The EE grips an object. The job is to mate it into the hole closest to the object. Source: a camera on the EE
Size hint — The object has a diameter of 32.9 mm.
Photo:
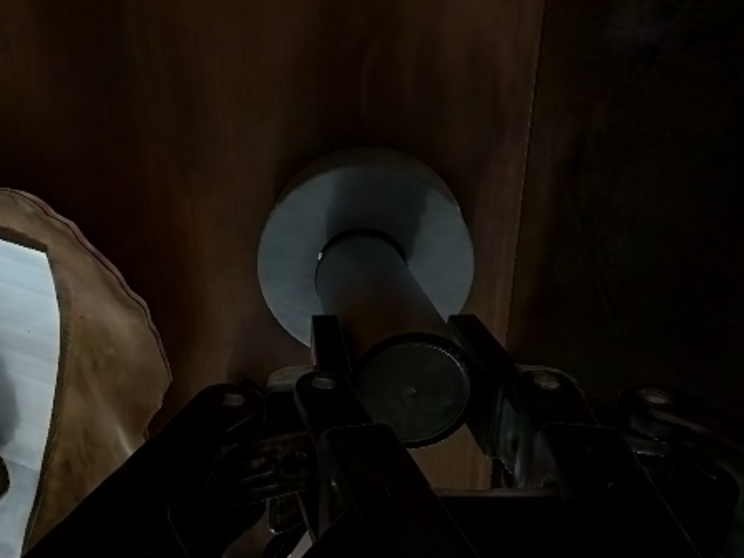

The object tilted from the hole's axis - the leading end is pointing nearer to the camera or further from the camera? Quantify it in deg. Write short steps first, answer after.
Leading end at x=359, y=277
50 mm back along its center line: x=386, y=338
If it were straight, that would be at x=356, y=348
The difference has a component of 10.7 px nearer to the camera
At about 3.02 px/mm, that's 10.7 / 3.02 = 3.5 mm
Its tail end leans asin(3.5 / 50) = 4° that way, so its leading end points further from the camera
So: further, 4°
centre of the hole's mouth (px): x=362, y=270
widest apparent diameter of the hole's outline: 92 px
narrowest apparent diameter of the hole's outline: 83 px
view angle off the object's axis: 22°
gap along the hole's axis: 5.8 mm
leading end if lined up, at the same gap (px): x=361, y=277
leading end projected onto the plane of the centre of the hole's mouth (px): x=360, y=271
